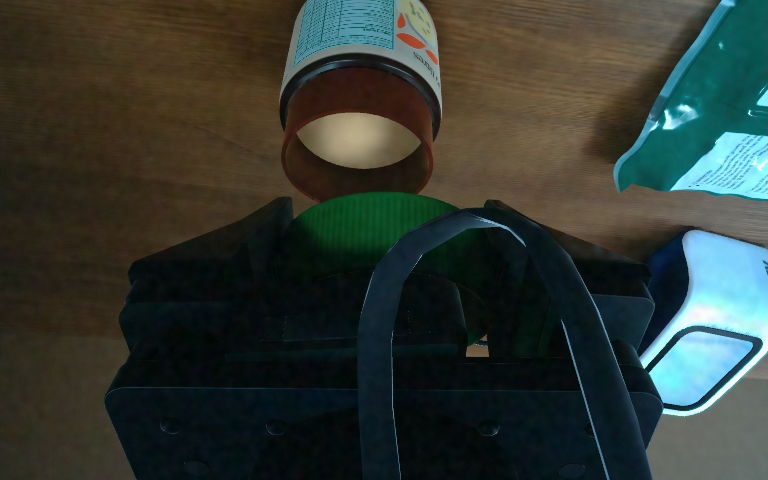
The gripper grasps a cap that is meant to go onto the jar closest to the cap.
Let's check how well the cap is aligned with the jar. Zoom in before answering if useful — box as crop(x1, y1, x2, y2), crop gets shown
crop(230, 0, 650, 420)
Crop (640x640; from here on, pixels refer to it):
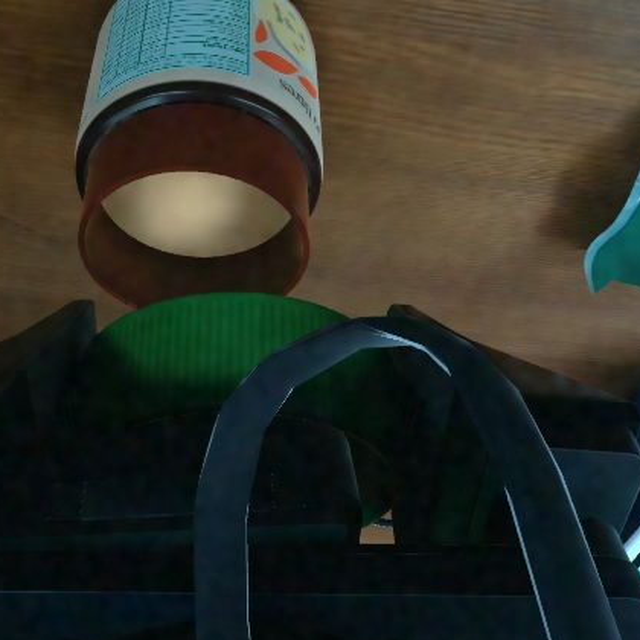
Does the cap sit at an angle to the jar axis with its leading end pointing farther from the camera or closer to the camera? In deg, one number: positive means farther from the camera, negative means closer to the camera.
-0.9
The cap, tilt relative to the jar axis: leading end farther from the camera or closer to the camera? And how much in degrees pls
0.9 degrees closer
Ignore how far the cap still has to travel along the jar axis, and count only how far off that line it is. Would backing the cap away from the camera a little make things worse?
No
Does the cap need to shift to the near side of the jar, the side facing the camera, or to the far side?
far
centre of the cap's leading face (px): (237, 388)
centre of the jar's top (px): (193, 252)
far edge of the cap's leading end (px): (230, 460)
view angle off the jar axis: 48.5 degrees
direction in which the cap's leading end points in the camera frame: [0.02, -0.84, 0.55]
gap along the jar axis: 48 mm
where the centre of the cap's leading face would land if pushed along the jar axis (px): (241, 225)
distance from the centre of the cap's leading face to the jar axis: 16 mm
